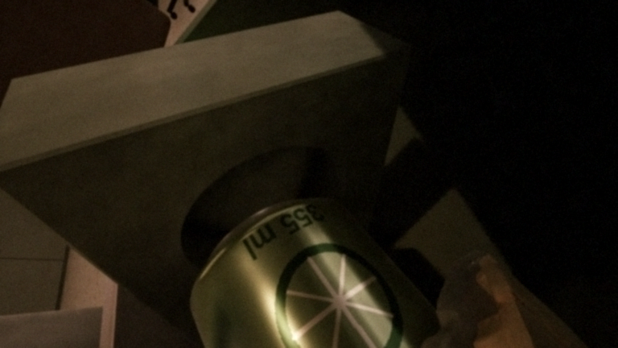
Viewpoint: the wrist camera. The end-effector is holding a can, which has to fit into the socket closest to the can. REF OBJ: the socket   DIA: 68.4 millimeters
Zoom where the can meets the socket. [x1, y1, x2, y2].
[70, 8, 410, 348]
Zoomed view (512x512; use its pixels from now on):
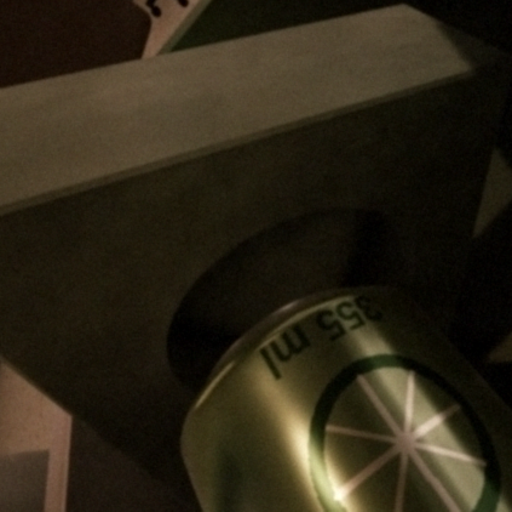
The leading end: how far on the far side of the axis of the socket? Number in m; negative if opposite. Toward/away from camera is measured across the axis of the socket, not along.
0.006
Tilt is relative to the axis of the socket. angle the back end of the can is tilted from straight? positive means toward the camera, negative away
-6°
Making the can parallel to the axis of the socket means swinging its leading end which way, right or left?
Right
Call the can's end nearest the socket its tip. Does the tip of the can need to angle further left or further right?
Further right
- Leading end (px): (294, 352)
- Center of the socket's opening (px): (307, 315)
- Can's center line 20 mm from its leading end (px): (335, 418)
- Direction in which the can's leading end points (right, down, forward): [-0.56, -0.65, 0.51]
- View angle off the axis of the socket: 56°
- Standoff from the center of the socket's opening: 0.005 m
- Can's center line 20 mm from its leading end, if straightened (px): (328, 419)
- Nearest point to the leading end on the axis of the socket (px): (314, 328)
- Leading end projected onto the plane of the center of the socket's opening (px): (288, 340)
